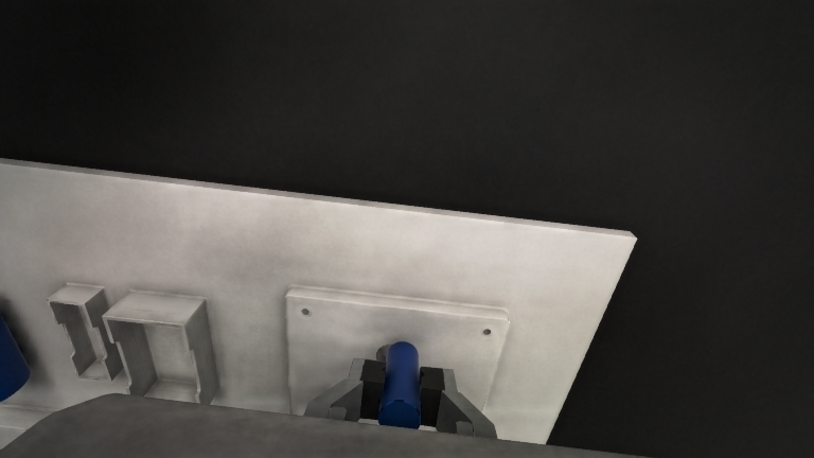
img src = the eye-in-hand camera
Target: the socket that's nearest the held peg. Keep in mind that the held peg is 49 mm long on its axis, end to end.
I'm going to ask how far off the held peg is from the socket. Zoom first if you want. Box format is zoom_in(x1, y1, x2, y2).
zoom_in(280, 248, 490, 458)
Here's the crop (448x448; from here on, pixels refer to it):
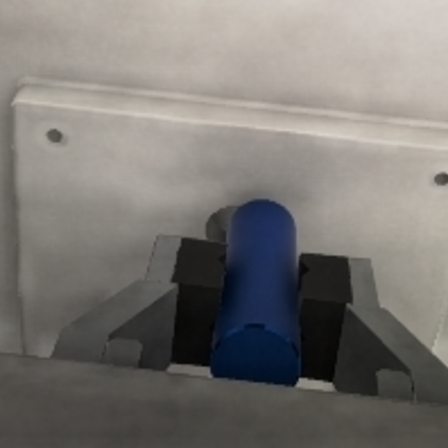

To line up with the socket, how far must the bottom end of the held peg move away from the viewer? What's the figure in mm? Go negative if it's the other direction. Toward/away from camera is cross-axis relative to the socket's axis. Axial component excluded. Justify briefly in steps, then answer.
Leading end at (262, 230), socket at (240, 232)
Gap along the axis ≈ 5.7 mm
Pushed straight in, it lands at (263, 212)
Its miss has a component of 21.2 px toward the viewer
Scale that way ≈ 3.04 px/mm
Offset = 21.2 / 3.04 = 7.0 mm
Answer: 7.0

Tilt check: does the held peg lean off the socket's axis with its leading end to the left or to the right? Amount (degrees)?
0 deg

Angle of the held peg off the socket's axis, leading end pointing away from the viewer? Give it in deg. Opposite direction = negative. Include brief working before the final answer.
If it were straight, the held peg would be seen about 46° from end-on
It's seen about 28° from end-on
Its back end leans 46 - 28 = 18° toward the viewer, so its leading end points away from the viewer
Answer: 18
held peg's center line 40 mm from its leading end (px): (256, 335)
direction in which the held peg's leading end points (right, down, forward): [0.01, -0.16, 0.99]
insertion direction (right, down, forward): [0.03, -0.46, 0.89]
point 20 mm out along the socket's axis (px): (234, 300)
